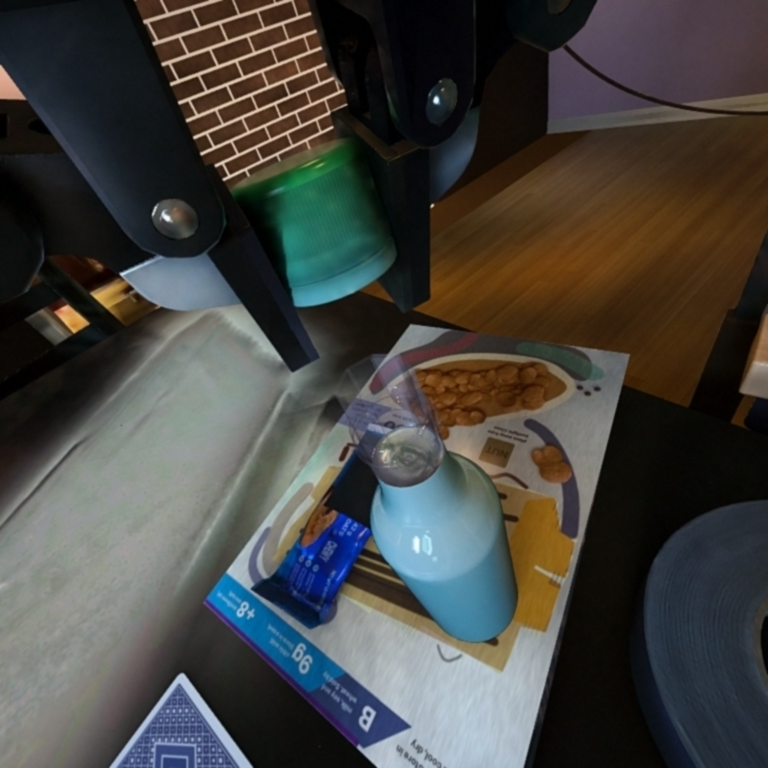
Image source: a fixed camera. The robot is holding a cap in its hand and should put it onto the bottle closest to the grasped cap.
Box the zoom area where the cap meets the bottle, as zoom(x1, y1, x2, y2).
zoom(190, 90, 570, 470)
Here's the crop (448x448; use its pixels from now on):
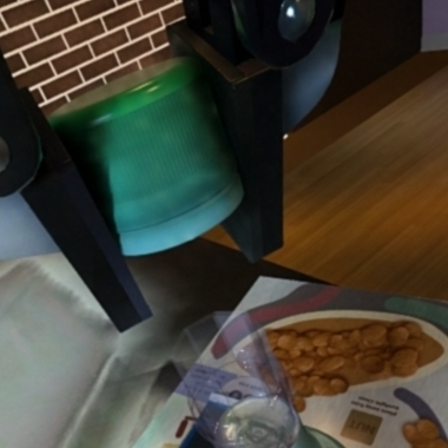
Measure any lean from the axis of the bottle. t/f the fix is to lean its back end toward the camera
true
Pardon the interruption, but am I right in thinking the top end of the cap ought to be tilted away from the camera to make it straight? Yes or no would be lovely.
No
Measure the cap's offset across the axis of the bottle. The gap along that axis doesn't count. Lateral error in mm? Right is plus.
2.6 mm
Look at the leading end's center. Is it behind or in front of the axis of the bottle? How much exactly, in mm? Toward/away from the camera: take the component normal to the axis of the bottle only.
4.6 mm behind
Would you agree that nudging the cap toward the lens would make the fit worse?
No
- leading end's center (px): (174, 215)
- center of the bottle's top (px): (215, 342)
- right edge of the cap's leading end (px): (241, 186)
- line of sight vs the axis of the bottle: 50.5°
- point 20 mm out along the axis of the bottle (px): (178, 262)
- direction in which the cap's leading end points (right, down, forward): [0.31, 0.72, 0.62]
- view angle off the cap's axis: 70.3°
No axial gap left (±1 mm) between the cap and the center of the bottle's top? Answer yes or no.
no
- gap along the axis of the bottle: 26.2 mm
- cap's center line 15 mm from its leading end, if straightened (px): (136, 126)
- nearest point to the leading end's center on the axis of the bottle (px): (164, 231)
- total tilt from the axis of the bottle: 2.6°
